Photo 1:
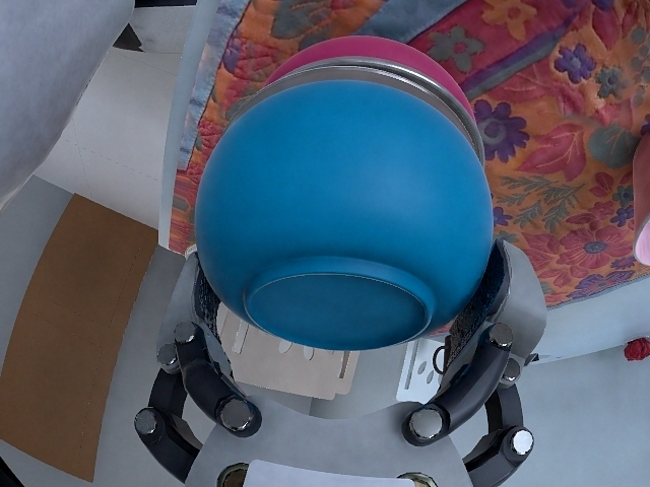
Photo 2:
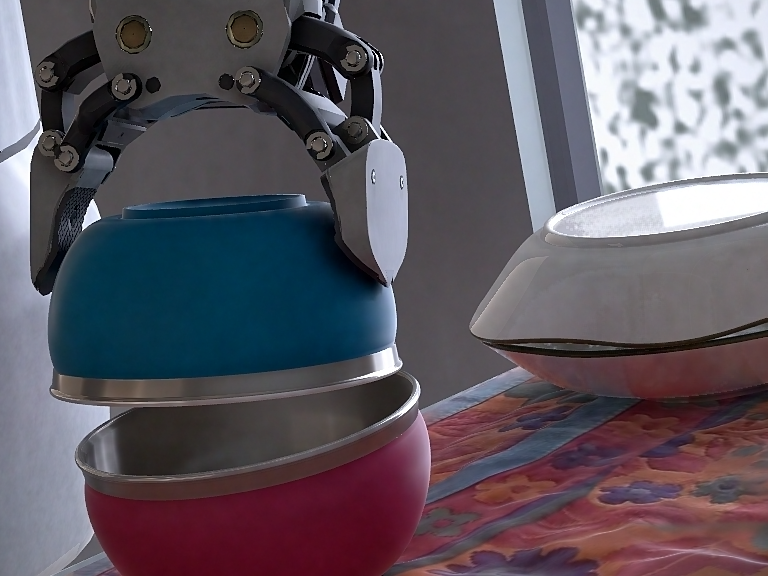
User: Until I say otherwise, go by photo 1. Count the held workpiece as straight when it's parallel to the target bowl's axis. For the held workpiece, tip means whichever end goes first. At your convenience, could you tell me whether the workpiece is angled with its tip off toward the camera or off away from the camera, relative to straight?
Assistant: Away

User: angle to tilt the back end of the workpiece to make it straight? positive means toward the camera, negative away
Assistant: -8.9°

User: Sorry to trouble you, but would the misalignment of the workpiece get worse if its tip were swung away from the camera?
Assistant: Yes

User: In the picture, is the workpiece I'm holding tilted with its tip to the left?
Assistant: Yes

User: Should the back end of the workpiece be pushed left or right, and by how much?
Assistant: Left, 3.9°

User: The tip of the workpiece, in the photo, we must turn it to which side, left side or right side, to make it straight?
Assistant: right

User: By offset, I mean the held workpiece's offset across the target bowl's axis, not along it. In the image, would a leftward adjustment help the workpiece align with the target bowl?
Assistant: No
